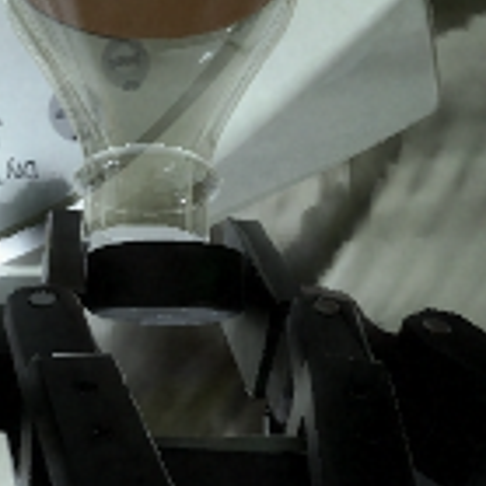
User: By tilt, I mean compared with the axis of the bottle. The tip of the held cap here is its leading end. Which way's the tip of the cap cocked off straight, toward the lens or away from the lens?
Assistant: Toward
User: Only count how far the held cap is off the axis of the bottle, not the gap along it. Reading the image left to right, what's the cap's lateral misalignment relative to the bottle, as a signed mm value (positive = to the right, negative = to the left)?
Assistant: +4.0 mm
